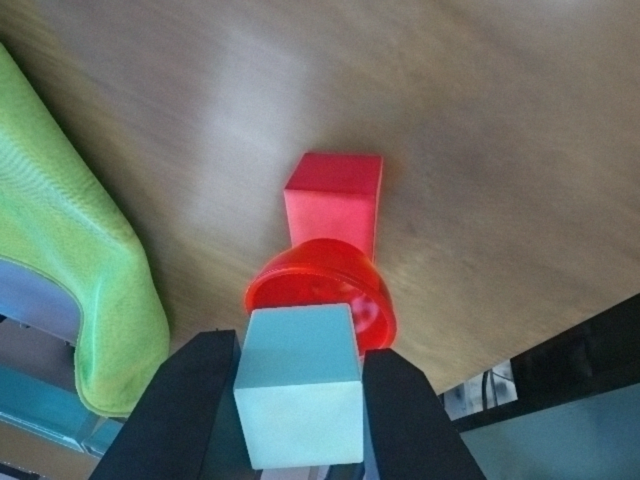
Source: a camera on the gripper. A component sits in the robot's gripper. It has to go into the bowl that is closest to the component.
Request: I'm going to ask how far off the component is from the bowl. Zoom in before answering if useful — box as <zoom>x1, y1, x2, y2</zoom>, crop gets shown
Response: <zoom>90, 120, 450, 480</zoom>
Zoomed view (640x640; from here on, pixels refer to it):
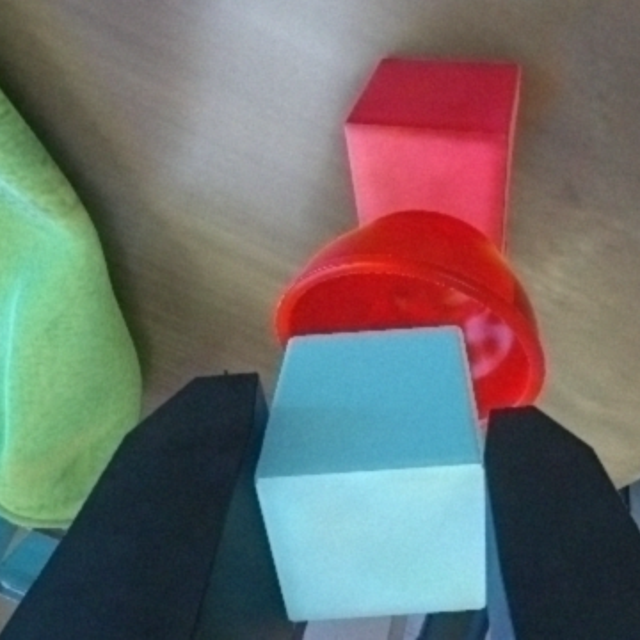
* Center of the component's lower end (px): (382,395)
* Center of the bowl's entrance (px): (404,360)
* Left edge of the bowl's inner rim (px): (287,325)
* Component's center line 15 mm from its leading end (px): (380,485)
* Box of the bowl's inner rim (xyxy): [287, 274, 529, 427]
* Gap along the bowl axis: 13.8 mm
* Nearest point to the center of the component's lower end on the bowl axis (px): (384,434)
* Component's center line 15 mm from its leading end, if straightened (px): (351,502)
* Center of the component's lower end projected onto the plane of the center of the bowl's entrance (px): (404,320)

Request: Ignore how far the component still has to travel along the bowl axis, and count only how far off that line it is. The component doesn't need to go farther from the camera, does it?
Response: Yes, it does.

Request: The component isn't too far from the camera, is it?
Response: No, it isn't.

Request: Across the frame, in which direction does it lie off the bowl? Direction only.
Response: left

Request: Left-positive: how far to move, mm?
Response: -1.8 mm

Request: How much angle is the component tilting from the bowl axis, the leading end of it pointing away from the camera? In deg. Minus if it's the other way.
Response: 18.6
